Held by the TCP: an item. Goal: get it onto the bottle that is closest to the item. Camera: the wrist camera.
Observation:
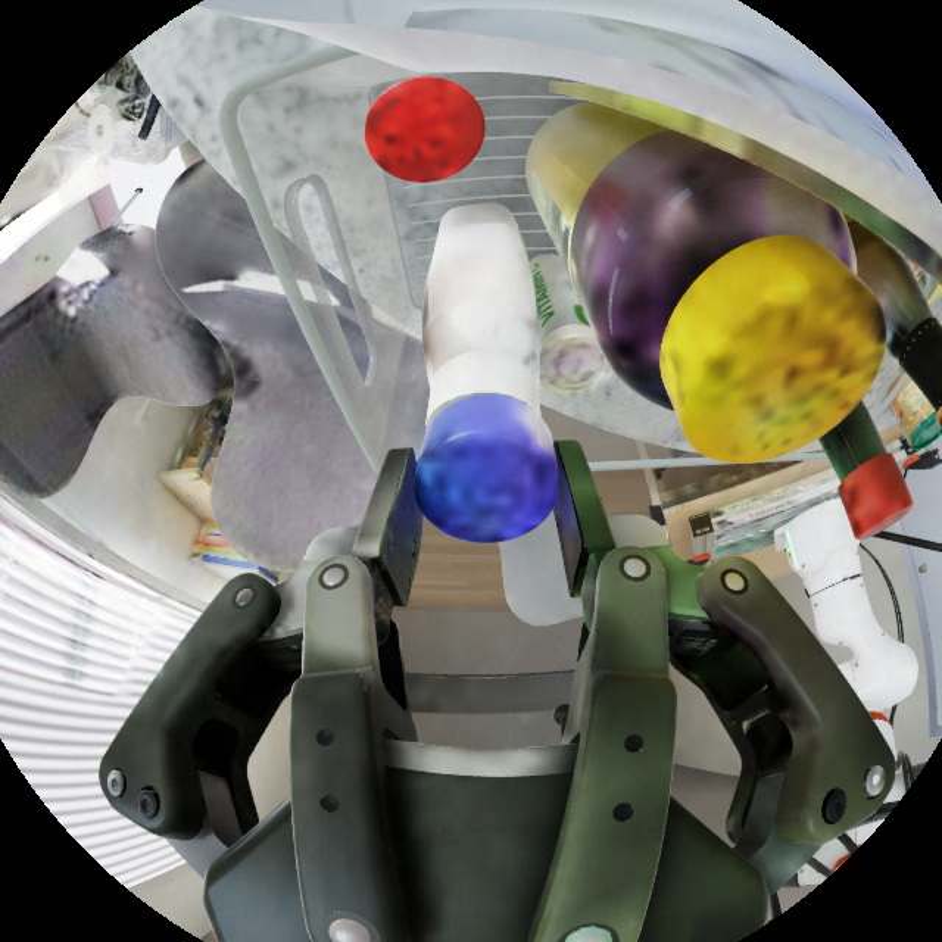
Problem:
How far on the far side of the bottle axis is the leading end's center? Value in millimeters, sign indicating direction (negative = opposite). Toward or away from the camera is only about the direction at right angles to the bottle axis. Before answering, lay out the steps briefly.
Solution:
Leading end at (487, 455), bottle at (484, 435)
Gap along the axis ≈ 7.0 mm
Pushed straight on, it lands at (487, 436)
Its miss has a component of 0.9 px away from the camera
Scale that way ≈ 2.04 px/mm
Offset = 0.9 / 2.04 = 0.4 mm
So: 0.4
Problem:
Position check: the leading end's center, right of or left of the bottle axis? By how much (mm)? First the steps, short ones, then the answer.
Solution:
Leading end at (487, 455), bottle at (484, 435)
Gap along the axis ≈ 7.0 mm
Pushed straight on, it lands at (487, 436)
Its miss has a component of 2.6 px right
Scale that way ≈ 3.35 px/mm
Offset = 2.6 / 3.35 = 0.8 mm
So: 0.8 mm right
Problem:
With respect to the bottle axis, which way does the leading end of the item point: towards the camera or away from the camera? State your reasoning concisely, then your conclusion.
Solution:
Leading end at (487, 455)
10 mm back along its center line: (487, 477)
If it were straight, that would be at (488, 485)
The difference has a component of 5.9 px towards the camera
At about 1.88 px/mm, that's 5.9 / 1.88 = 3.1 mm
Its back end leans asin(3.1 / 10) = 18° that way, so its leading end points away from the camera
So: away
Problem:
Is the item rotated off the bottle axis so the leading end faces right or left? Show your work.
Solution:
Leading end at (487, 455)
10 mm back along its center line: (487, 477)
If it were straight, that would be at (488, 485)
The difference has a component of 1.1 px left
At about 3.69 px/mm, that's 1.1 / 3.69 = 0.3 mm
Its back end leans asin(0.3 / 10) = 2° that way, so its leading end points right
So: right
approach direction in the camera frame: [0.00, -0.85, 0.53]
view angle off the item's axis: 37 deg
